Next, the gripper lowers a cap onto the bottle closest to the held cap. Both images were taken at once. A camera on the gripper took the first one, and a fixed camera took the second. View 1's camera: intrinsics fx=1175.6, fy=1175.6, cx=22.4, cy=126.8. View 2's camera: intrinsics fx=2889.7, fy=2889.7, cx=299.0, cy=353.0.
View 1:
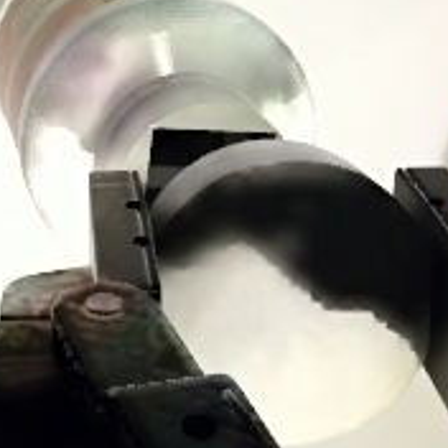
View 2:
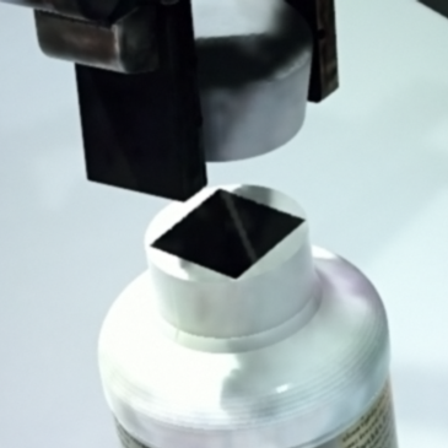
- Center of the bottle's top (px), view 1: [207, 191]
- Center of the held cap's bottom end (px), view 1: [267, 273]
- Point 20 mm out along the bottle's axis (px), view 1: [243, 239]
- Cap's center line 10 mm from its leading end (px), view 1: [281, 294]
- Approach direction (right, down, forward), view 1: [-0.12, -0.31, 0.94]
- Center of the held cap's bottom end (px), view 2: [197, 103]
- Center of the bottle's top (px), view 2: [226, 232]
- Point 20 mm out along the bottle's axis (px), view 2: [213, 143]
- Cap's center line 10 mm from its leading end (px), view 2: [201, 55]
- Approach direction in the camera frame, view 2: [0.11, 0.78, 0.62]
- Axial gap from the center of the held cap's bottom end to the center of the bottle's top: 2.90 cm
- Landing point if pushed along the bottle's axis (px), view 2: [217, 233]
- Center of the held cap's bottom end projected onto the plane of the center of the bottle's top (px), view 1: [212, 199]
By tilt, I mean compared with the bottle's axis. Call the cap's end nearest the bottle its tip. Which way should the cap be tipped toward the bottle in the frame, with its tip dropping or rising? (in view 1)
rising
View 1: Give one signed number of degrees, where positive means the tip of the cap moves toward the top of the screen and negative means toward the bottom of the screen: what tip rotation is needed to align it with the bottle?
9
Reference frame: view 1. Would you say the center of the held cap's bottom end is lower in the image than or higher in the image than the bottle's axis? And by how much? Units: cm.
0.14 cm lower
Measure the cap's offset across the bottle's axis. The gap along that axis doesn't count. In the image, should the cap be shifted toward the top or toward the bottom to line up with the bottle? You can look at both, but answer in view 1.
Toward the top
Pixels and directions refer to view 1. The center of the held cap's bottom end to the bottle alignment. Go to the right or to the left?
Left
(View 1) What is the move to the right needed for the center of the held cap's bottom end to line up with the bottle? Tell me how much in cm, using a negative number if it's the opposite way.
-0.10
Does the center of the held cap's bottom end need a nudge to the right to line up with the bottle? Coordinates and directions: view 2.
Yes
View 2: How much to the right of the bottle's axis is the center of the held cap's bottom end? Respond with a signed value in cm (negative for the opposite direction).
-0.17
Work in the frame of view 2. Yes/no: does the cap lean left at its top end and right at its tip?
no
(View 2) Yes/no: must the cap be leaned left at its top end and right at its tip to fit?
yes
